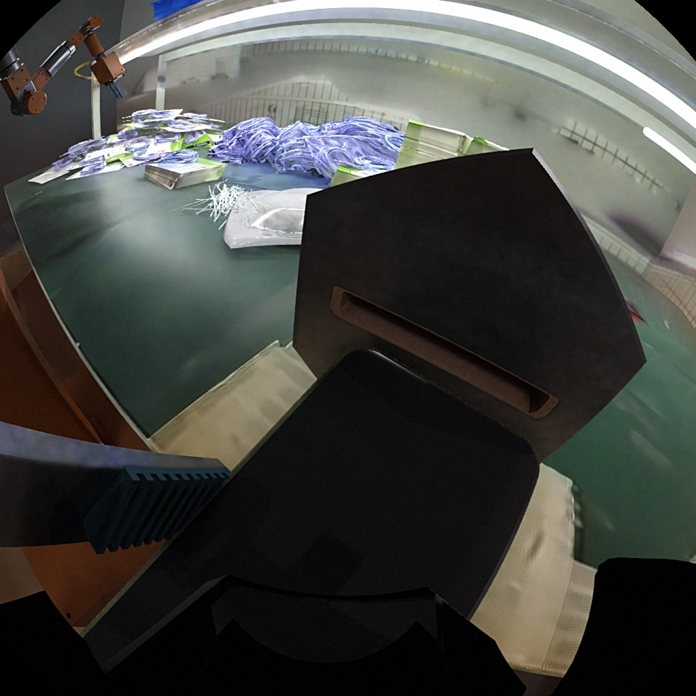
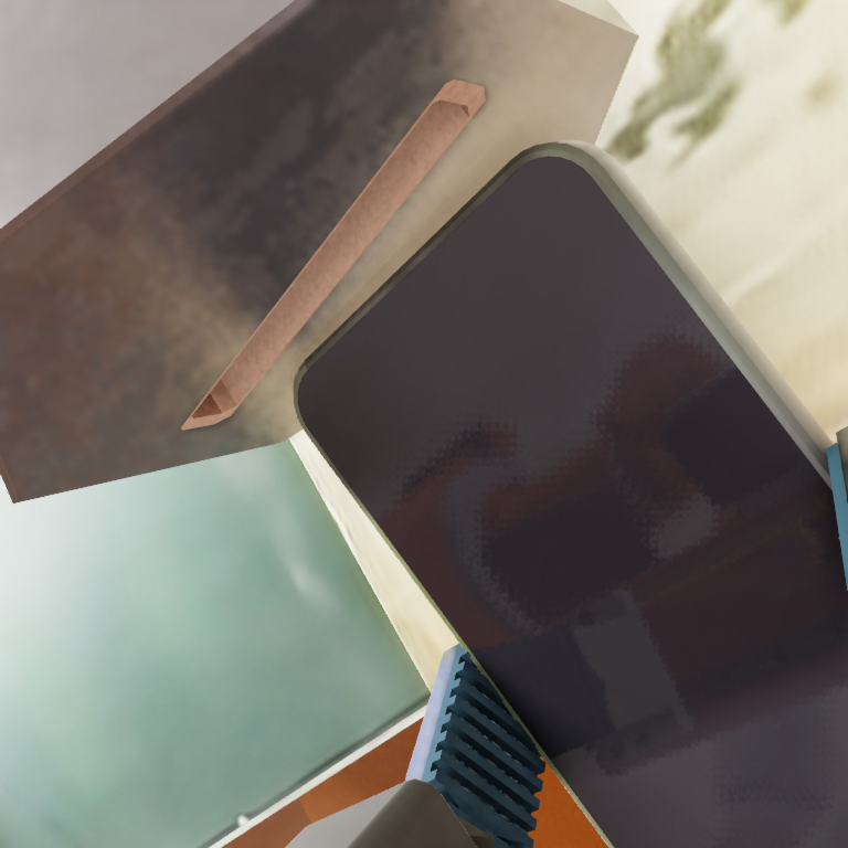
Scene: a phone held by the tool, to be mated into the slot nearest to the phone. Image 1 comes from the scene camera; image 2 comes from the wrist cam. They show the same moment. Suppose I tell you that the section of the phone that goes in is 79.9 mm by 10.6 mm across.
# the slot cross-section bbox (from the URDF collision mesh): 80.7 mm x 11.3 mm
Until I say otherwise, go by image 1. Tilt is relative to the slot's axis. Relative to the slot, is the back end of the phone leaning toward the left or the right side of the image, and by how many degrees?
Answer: Toward the left side, 6.5 degrees
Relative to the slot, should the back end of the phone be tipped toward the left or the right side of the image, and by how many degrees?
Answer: Toward the right side, 6.5 degrees
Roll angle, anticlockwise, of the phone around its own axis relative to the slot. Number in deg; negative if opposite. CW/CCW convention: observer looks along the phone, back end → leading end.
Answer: +0.8
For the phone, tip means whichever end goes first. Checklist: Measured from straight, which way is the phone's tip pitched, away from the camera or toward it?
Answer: The tip is pitched 10.3° toward the camera.
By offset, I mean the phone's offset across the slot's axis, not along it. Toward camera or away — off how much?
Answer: 13 mm away from the camera.
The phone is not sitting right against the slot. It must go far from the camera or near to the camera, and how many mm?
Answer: Near to the camera, by 13 mm.
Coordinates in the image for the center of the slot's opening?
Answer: [443, 353]
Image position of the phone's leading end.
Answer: [450, 399]
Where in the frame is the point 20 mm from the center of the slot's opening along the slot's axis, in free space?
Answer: [424, 392]
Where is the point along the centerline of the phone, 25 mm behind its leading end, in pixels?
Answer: [415, 457]
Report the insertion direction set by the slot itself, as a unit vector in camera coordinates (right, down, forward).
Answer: [0.48, -0.55, 0.68]
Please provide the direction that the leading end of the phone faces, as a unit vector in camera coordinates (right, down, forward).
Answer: [0.59, -0.63, 0.52]
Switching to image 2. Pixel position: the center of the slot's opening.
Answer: [318, 279]
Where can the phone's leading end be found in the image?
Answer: [409, 265]
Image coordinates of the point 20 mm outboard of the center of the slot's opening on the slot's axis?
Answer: [378, 367]
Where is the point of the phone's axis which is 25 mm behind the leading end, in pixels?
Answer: [491, 376]
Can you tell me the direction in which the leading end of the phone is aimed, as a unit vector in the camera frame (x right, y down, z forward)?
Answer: [-0.59, -0.80, 0.05]
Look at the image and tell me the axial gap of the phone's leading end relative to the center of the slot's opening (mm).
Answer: 6
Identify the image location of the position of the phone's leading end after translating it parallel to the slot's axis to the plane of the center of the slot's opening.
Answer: [391, 241]
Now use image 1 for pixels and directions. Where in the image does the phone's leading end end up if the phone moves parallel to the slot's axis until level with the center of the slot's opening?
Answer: [454, 389]
